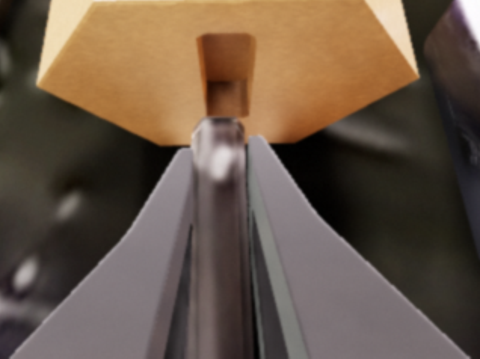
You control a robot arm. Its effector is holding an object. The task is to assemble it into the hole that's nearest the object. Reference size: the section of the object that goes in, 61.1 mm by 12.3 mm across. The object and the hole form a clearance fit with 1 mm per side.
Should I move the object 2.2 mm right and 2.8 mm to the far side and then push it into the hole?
No. That move goes the wrong way. Swing the object's back end 6.5° to the near side, pivoting on its leading end. Move the object 2.2 mm right and 2.8 mm to the near side. Then guide it straight in.
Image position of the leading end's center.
(220, 131)
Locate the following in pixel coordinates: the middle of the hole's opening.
(227, 84)
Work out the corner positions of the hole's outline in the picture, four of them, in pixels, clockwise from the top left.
(195, 33), (259, 32), (248, 117), (205, 118)
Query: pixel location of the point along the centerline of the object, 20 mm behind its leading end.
(222, 212)
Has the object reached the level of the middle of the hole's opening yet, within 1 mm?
no
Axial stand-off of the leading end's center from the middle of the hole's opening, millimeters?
12.4 mm
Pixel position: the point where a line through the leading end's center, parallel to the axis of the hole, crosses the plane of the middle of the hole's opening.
(219, 87)
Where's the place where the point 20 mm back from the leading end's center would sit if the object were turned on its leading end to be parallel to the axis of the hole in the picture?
(222, 211)
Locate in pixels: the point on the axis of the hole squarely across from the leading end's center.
(228, 128)
